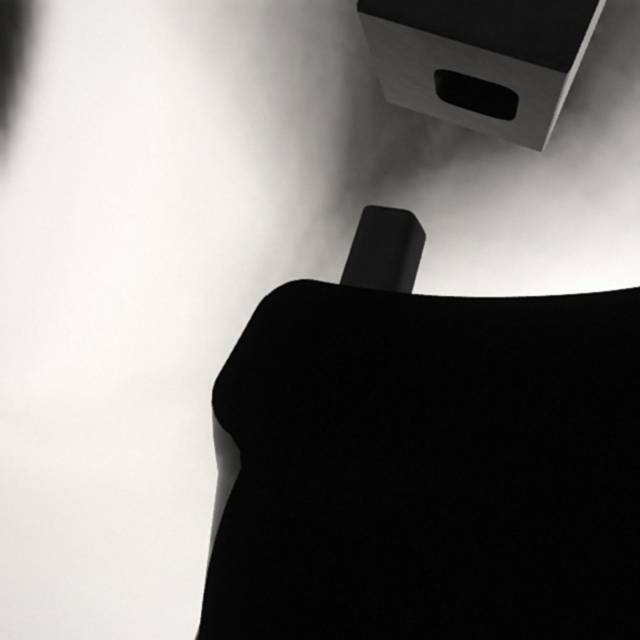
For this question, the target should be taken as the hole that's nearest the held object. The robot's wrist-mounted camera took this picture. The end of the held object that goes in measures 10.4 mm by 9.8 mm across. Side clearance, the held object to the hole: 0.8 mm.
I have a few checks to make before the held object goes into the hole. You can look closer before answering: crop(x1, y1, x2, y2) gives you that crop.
crop(310, 30, 590, 310)
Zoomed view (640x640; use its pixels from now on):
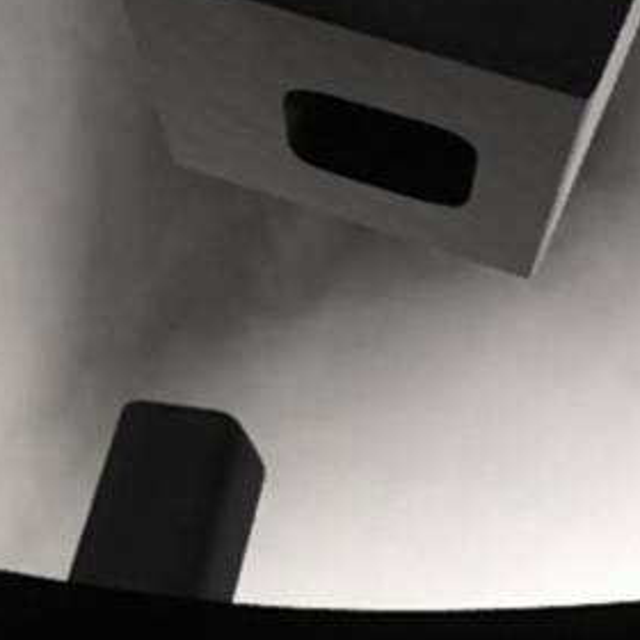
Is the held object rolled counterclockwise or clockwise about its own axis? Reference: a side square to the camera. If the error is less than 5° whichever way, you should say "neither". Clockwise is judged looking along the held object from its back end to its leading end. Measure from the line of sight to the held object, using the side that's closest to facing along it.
counterclockwise
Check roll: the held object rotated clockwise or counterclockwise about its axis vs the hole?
counterclockwise
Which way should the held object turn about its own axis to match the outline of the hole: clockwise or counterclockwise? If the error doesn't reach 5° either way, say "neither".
clockwise
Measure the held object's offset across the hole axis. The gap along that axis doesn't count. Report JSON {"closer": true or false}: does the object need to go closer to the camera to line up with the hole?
{"closer": true}
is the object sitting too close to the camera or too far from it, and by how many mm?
too far from the camera, 9 mm
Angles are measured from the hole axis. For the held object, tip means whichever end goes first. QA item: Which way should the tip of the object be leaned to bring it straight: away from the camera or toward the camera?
The tip should be leaned 8° toward the camera.
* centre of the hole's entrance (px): (378, 150)
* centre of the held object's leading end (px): (200, 428)
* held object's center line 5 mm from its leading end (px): (178, 503)
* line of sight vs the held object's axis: 74°
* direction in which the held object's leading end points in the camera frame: [0.29, -0.95, 0.11]
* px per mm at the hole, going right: 17.7
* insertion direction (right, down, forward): [0.38, -0.92, -0.03]
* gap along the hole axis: 17 mm
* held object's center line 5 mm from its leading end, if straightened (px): (170, 502)
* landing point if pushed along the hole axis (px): (303, 179)
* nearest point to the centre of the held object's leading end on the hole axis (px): (264, 426)
